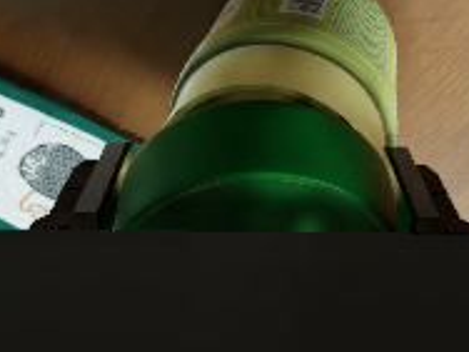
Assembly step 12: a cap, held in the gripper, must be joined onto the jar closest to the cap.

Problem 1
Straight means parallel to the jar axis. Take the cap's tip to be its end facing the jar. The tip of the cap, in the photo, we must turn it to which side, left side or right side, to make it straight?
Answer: right

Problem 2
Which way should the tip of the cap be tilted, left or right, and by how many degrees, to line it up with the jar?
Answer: Right, 12 degrees

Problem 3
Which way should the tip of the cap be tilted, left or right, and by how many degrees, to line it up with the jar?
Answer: Right, 12 degrees

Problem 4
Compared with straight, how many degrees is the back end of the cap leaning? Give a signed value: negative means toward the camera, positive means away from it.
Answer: +3°

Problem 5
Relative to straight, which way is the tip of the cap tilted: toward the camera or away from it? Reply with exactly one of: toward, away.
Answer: toward

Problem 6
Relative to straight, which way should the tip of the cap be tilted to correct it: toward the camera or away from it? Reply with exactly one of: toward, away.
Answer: away
